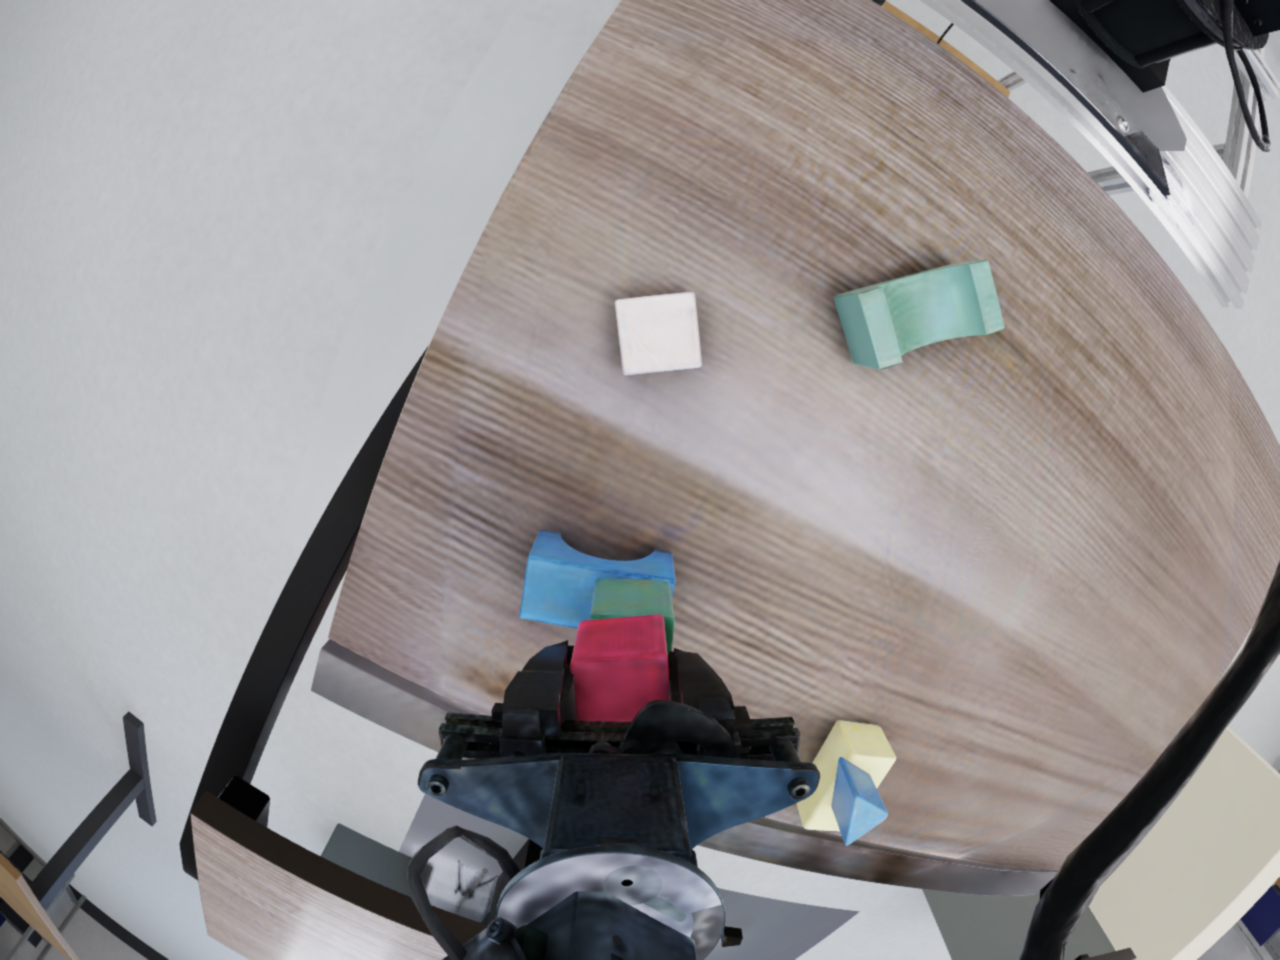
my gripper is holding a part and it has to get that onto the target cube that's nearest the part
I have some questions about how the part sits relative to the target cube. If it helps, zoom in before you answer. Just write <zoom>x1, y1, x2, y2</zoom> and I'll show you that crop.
<zoom>530, 560, 730, 760</zoom>
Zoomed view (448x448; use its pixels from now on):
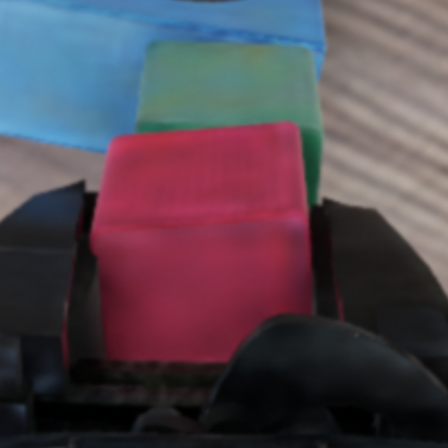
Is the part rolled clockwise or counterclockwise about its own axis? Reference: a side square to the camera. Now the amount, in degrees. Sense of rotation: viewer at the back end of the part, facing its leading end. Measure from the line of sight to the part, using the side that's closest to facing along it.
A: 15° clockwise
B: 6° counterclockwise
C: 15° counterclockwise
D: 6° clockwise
B
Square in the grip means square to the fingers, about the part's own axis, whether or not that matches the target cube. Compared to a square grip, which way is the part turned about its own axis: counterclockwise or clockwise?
counterclockwise
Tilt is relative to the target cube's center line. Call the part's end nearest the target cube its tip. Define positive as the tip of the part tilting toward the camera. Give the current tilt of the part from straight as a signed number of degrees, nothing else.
-4
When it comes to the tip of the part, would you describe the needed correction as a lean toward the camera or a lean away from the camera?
Toward
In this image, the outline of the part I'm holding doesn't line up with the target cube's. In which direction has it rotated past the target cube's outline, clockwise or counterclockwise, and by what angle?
Counterclockwise, 6°.
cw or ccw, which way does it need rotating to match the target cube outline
cw
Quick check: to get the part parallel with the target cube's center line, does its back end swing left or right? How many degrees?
left, 1°
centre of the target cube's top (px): (226, 204)
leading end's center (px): (210, 210)
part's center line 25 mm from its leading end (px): (208, 296)
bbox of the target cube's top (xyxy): [132, 119, 326, 281]
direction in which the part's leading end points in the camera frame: [-0.02, -0.21, 0.98]
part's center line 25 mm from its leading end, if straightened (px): (206, 305)
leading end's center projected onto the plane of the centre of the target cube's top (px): (210, 204)
